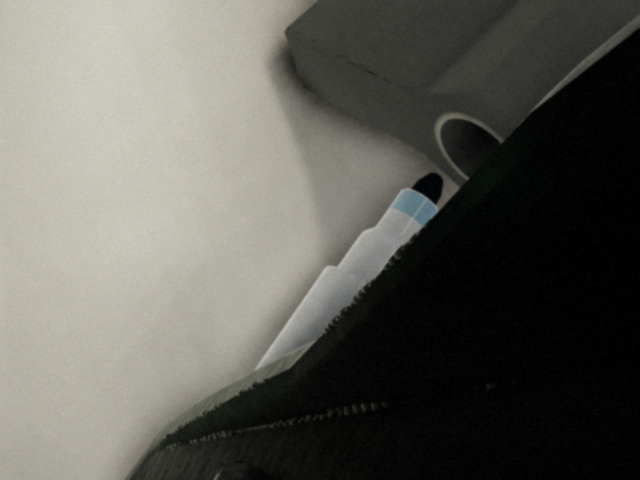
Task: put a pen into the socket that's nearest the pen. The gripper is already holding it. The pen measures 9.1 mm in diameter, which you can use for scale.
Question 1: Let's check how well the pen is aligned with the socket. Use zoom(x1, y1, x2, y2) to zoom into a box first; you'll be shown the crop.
zoom(350, 70, 620, 340)
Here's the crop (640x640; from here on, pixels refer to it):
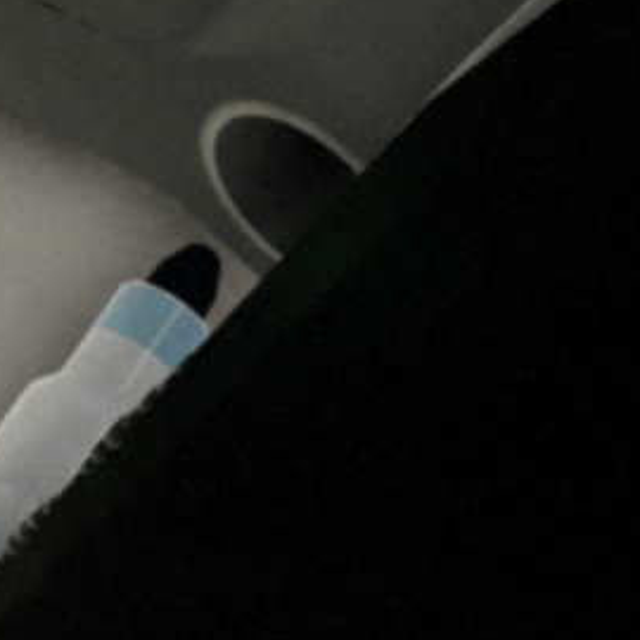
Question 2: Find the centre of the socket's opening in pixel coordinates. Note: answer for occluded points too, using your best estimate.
(302, 203)
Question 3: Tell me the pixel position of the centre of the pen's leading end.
(208, 250)
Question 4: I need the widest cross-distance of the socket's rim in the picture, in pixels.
224 px
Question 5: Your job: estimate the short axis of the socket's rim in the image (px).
112 px
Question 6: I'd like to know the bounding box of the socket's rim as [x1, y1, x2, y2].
[213, 115, 396, 287]
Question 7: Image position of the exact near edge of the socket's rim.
(344, 160)
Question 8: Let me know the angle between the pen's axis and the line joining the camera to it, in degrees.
69 deg
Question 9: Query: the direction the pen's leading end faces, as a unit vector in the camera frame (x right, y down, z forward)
[0.56, -0.80, 0.21]
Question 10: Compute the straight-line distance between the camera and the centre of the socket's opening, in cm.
8.5 cm
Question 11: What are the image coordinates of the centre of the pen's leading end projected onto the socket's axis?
(255, 252)
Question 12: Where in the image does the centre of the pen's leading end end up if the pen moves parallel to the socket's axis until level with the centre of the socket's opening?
(254, 203)
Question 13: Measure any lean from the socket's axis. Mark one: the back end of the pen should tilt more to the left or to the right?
left
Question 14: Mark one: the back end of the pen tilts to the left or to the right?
right
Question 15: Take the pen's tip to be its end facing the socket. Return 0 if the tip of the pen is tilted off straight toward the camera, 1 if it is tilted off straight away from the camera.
0
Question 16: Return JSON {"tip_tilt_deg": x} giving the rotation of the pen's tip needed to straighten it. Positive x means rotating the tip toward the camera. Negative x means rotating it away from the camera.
{"tip_tilt_deg": -5}
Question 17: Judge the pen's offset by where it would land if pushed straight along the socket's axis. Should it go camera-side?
Yes.
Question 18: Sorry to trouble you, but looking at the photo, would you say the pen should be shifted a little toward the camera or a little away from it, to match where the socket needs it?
toward
